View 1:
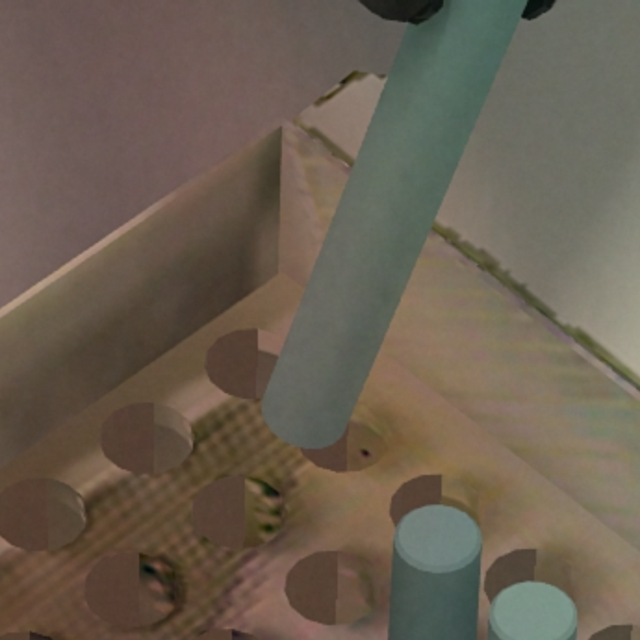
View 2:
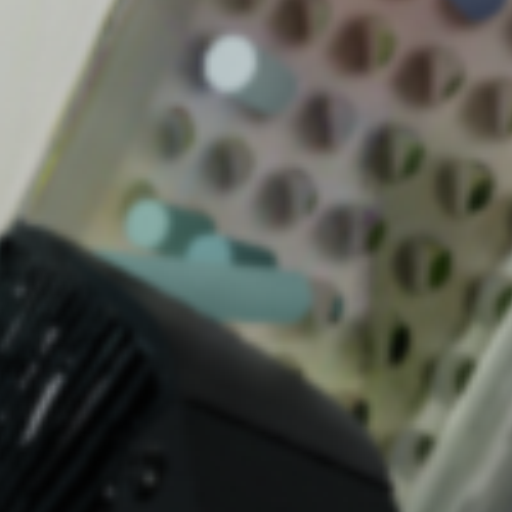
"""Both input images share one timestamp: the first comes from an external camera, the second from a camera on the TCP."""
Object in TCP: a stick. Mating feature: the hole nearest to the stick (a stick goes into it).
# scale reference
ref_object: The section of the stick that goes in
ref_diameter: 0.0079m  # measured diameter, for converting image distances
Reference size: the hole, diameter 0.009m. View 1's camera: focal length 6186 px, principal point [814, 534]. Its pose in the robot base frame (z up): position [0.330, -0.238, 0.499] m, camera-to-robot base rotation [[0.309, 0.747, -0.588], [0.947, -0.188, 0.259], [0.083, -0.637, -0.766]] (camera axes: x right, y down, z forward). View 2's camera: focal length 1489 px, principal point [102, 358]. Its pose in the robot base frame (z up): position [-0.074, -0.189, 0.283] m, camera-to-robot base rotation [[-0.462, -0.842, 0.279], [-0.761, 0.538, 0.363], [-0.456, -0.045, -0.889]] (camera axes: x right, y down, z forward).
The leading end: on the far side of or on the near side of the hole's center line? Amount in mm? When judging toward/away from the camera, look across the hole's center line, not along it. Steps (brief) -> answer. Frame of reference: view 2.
View 2: leading end at [290, 297], hole at [316, 304]
View 1: leading end at [302, 417], hole at [332, 587]
Let g be the gap along the axis, d the offset away from view 2's camera, and s the offset downward in view 2
s ≈ -0.2 mm
In view 2 it looks 4.0 mm out along the axis: 0.33 g + 0.94 d = 4.0
In view 1 it looks 15.2 mm out along the axis: 0.63 g - 0.38 d + 0.68 s = 15.2
Solving: g = 22.2 mm, d = -3.5 mm
Answer: Near side, 3.5 mm
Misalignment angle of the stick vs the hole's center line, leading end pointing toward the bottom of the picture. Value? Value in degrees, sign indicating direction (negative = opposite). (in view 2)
-5
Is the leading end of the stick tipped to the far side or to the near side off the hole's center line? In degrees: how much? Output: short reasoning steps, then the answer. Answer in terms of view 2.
If it were straight, the stick would be seen about 21° from end-on
It's seen about 33° from end-on
Its tail end leans 33 - 21 = 12° to the far side, so its leading end points to the near side
Answer: Near side, 12°
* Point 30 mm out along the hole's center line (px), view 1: [340, 374]
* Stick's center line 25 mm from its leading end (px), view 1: [373, 242]
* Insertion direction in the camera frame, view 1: [-0.08, 0.64, 0.77]
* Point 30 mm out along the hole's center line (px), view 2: [248, 288]
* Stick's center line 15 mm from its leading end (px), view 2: [231, 292]
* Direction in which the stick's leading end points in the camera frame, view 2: [0.65, 0.01, 0.76]
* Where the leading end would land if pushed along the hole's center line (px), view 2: [337, 308]
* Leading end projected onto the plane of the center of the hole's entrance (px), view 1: [297, 573]
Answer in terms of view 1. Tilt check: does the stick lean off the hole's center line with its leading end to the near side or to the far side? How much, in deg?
Far side, 2°
